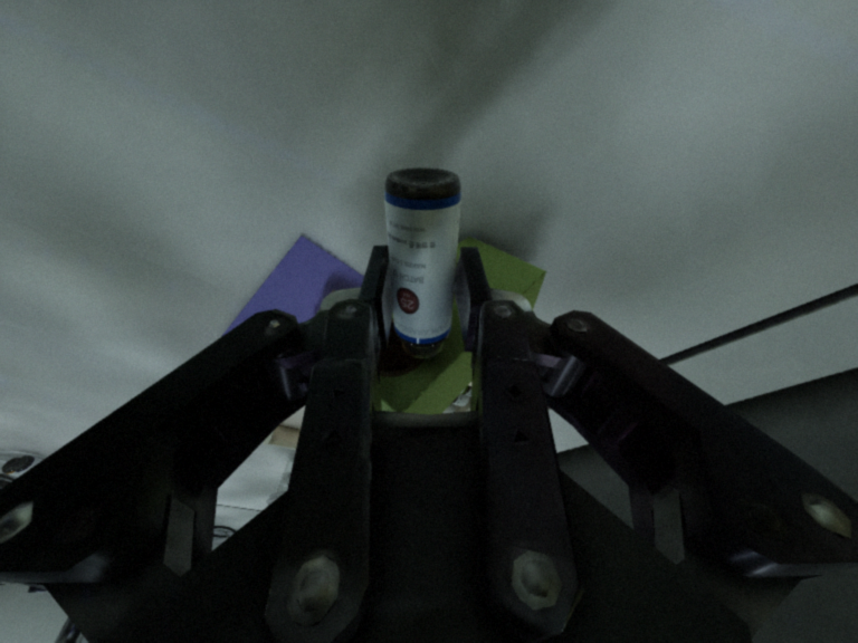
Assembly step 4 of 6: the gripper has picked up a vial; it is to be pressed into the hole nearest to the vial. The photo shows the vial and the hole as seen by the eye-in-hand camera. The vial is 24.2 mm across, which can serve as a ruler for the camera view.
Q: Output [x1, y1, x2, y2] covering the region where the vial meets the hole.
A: [310, 140, 620, 450]
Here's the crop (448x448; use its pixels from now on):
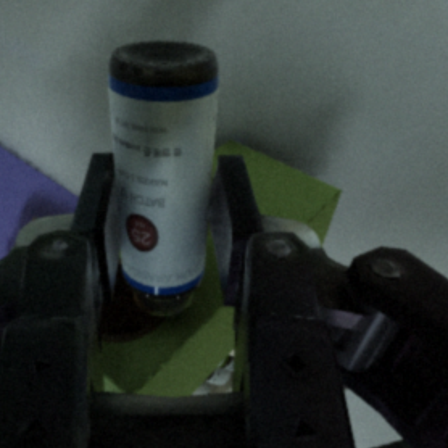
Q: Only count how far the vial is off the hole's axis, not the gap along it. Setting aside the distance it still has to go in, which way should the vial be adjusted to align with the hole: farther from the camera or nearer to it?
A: Farther
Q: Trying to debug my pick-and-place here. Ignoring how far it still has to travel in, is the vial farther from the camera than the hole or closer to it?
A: Closer
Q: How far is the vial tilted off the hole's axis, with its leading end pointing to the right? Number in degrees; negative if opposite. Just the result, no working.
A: -1.9
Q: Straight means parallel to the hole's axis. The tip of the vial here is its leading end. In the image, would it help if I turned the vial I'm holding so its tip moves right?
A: Yes
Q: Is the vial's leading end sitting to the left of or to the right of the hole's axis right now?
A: Right
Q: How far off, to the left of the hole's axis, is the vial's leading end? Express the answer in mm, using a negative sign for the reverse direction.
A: -13.9
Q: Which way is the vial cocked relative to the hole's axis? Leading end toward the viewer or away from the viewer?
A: Toward
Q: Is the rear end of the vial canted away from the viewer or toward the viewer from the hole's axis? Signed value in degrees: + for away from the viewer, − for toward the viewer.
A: 8.6
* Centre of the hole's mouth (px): [119, 297]
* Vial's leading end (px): [163, 295]
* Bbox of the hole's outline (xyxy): [74, 264, 163, 334]
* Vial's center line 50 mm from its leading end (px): [163, 142]
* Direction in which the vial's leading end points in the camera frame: [-0.01, 0.78, 0.63]
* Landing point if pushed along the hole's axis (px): [163, 304]
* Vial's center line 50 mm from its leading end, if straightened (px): [159, 158]
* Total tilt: 8.8 deg
